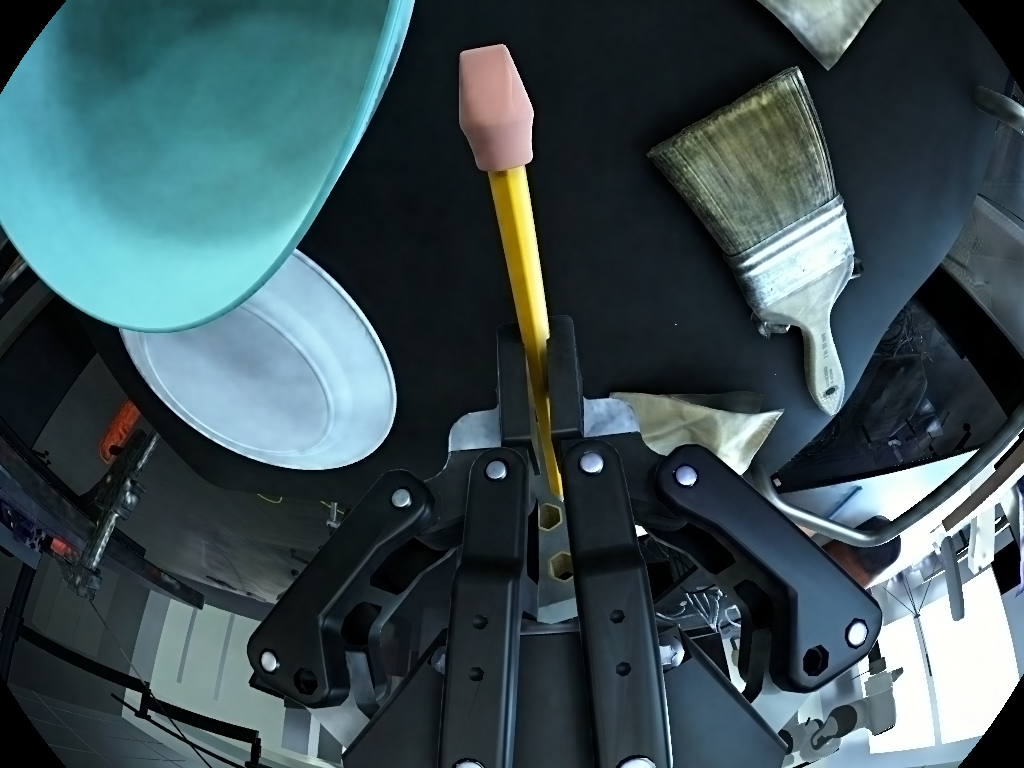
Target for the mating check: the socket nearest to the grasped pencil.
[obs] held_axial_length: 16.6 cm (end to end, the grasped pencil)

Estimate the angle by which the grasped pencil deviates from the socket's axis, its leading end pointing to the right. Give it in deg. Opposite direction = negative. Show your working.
Leading end at [561, 501]
50 mm back along its center line: [552, 440]
If it were straight, that would be at [548, 435]
The difference has a component of 2.4 px to the right
At about 2.9 px/mm, that's 2.4 / 2.9 = 0.8 mm
Its back end leans asin(0.8 / 50) = 1° that way, so its leading end points to the left
Answer: -1
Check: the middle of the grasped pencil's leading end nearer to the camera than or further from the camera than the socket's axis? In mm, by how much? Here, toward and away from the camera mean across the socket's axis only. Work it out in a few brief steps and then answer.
Leading end at [561, 501], socket at [547, 516]
Gap along the axis ≈ 8.9 mm
Pushed straight in, it lands at [562, 510]
Its miss has a component of 3.0 px further from the camera
Scale that way ≈ 1.91 px/mm
Offset = 3.0 / 1.91 = 1.6 mm
Answer: 1.6 mm further
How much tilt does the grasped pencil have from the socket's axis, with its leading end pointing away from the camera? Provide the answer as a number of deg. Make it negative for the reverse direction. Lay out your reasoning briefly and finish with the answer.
Leading end at [561, 501]
50 mm back along its center line: [552, 440]
If it were straight, that would be at [548, 435]
The difference has a component of 5.5 px nearer to the camera
At about 2.32 px/mm, that's 5.5 / 2.32 = 2.4 mm
Its back end leans asin(2.4 / 50) = 3° that way, so its leading end points further from the camera
Answer: +3
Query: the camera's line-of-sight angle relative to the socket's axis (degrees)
26
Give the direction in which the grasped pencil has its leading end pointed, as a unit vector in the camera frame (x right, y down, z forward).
[0.16, 0.66, 0.73]
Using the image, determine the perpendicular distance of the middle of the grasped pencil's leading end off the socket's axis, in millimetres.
7.8
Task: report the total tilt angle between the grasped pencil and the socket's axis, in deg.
3
